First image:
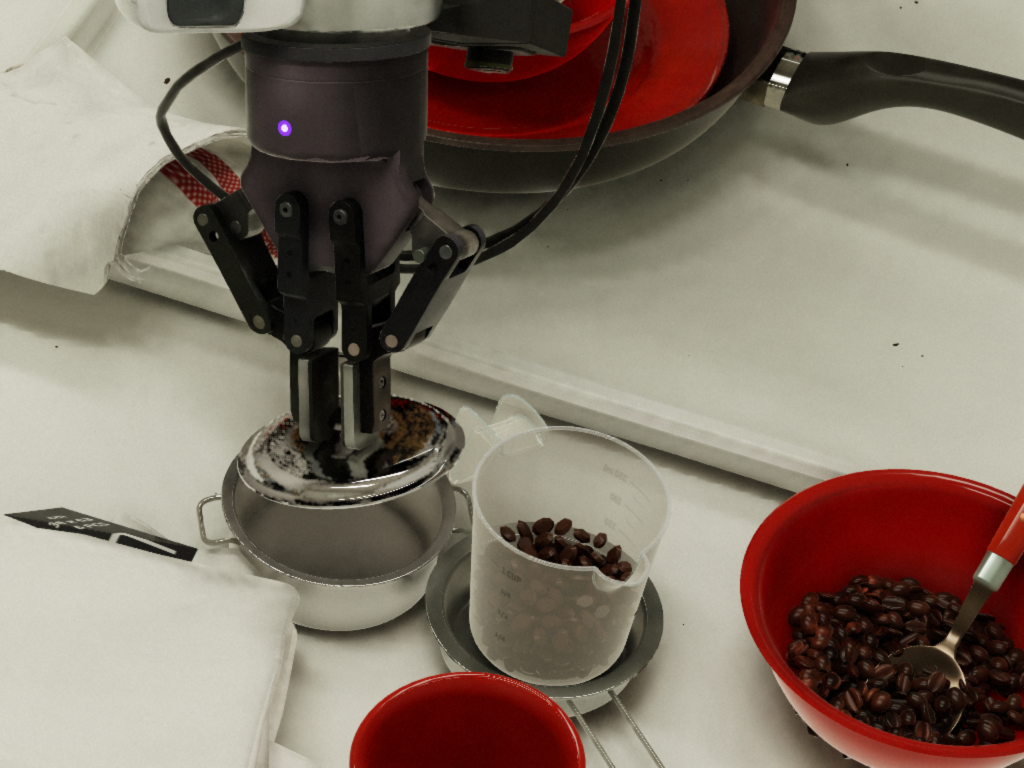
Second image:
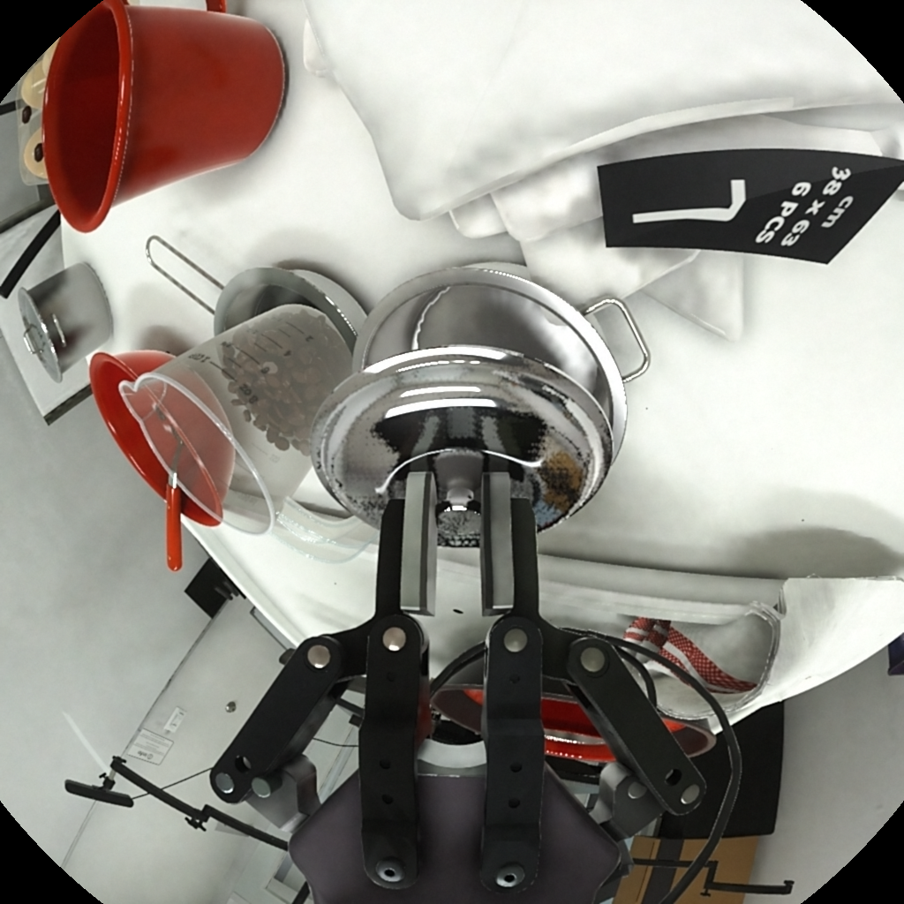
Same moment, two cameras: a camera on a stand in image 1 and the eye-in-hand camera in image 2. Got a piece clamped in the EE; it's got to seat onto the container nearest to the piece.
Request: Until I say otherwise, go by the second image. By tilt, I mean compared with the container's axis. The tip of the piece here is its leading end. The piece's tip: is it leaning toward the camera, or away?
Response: toward
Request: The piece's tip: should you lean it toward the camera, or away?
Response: away
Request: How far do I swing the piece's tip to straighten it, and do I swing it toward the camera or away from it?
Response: 2°, away from the camera
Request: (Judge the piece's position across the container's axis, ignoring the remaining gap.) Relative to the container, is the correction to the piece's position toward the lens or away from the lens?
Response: Toward the lens
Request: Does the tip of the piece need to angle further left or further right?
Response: Further right
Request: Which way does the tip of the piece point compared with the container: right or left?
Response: Left
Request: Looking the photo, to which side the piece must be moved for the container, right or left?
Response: Left
